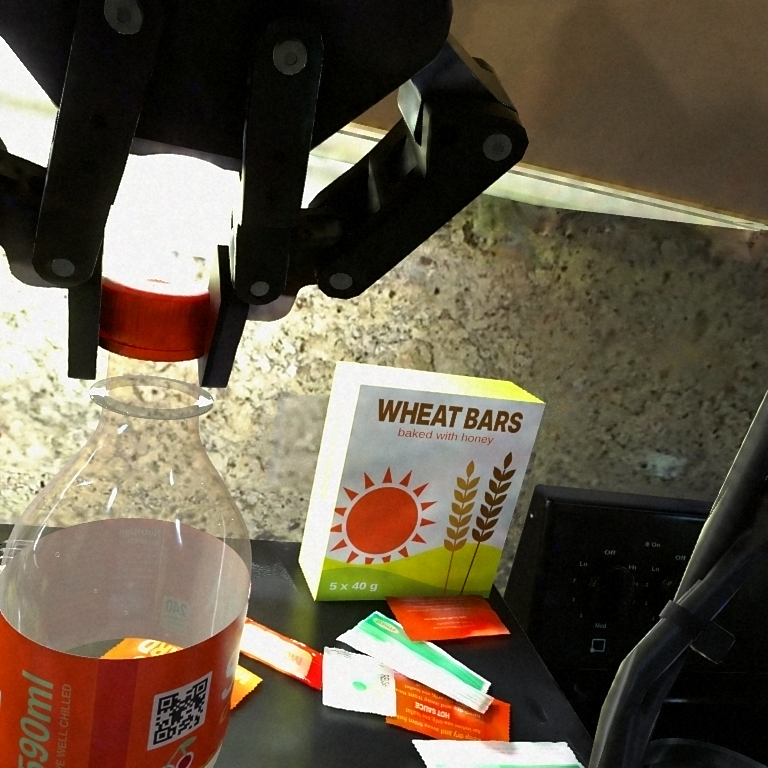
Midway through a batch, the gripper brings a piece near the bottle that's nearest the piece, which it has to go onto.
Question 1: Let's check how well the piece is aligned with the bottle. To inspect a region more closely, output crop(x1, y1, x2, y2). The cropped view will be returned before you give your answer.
crop(40, 240, 300, 500)
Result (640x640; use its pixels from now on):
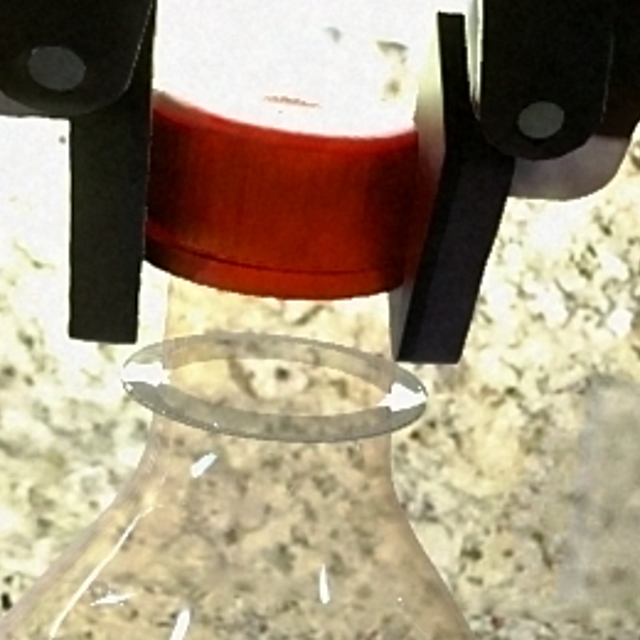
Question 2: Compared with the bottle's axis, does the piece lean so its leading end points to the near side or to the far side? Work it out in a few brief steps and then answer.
If it were straight, the piece would be seen about 75° from end-on
It's seen about 72° from end-on
Its tail end leans 75 - 72 = 3° to the near side, so its leading end points to the far side
Answer: far side
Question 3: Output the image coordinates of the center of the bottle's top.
(280,375)
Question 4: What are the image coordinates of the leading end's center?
(274,254)
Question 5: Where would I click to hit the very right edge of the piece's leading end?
(410,271)
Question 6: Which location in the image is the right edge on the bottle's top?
(429,389)
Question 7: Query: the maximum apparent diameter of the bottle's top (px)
307 px
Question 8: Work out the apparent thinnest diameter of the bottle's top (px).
96 px
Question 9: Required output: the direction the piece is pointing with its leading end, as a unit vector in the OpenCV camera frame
[-0.22, 0.92, 0.31]
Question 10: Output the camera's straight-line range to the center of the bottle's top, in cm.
19.3 cm
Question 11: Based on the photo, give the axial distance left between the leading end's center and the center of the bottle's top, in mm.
14.1 mm
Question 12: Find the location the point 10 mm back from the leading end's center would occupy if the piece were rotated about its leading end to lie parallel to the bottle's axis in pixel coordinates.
(283,166)
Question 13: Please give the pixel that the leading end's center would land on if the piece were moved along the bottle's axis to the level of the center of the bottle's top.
(261,373)
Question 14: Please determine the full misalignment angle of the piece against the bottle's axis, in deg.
3 degrees
